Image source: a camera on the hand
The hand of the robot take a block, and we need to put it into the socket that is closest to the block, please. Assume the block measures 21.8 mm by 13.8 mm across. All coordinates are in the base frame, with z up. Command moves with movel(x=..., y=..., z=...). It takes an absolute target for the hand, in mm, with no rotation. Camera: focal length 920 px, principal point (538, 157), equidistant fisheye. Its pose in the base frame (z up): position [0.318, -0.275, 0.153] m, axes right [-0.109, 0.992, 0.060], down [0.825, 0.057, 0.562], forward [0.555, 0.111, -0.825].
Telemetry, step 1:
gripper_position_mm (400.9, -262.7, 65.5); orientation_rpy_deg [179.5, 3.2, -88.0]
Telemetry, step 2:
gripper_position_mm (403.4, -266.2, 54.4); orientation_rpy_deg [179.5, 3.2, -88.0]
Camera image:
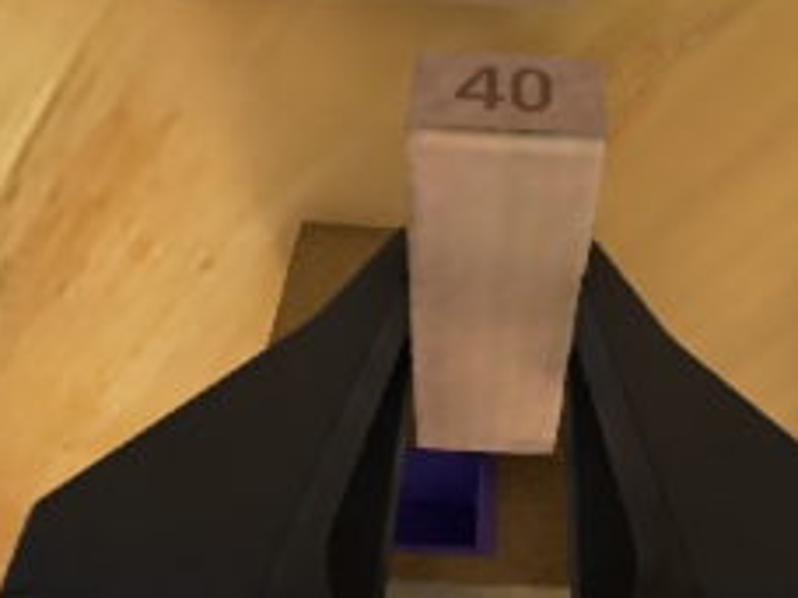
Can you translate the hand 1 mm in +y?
movel(x=403.4, y=-265.2, z=54.4)

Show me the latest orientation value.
[179.5, 3.2, -88.0]

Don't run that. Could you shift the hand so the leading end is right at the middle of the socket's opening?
movel(x=410.0, y=-279.6, z=66.3)

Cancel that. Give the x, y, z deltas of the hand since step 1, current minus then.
(2.5, -3.5, -11.1)
